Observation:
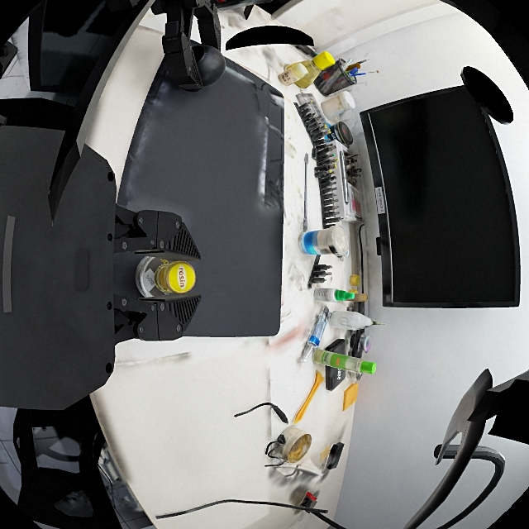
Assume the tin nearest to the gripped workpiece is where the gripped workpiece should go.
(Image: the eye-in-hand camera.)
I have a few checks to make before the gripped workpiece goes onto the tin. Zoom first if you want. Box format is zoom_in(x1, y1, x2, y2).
zoom_in(140, 240, 240, 340)
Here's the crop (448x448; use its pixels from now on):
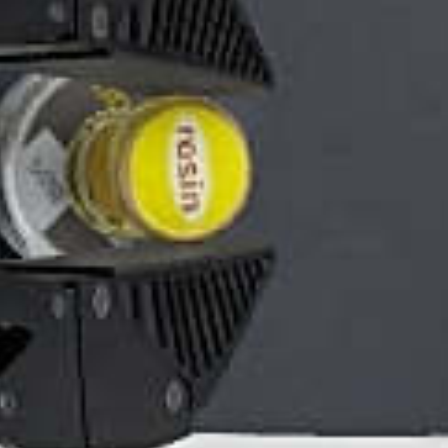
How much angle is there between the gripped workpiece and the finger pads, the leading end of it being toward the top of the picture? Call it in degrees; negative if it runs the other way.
0
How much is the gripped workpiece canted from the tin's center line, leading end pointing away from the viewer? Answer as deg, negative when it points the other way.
+2
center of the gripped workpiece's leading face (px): (174, 169)
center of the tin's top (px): (139, 172)
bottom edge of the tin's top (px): (140, 232)
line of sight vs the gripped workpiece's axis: 20°
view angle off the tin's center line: 20°
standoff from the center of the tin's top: 22.0 mm
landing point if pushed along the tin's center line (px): (139, 169)
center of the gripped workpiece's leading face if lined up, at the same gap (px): (175, 172)
